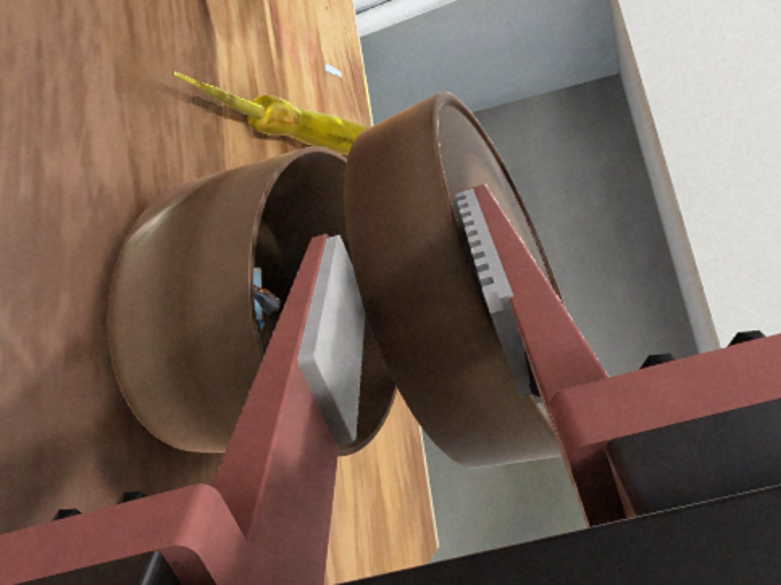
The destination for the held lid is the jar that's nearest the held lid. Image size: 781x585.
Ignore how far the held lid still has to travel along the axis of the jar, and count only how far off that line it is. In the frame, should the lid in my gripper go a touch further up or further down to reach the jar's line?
up
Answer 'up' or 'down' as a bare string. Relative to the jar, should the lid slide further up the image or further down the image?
up
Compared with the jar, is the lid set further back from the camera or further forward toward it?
Further forward
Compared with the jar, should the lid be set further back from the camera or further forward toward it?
Further back
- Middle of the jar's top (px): (344, 287)
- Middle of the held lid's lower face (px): (434, 277)
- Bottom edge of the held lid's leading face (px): (493, 458)
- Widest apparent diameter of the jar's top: 313 px
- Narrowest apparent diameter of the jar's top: 154 px
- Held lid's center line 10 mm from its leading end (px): (465, 266)
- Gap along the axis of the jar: 34.3 mm
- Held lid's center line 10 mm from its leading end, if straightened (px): (466, 272)
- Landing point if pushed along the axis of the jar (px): (335, 291)
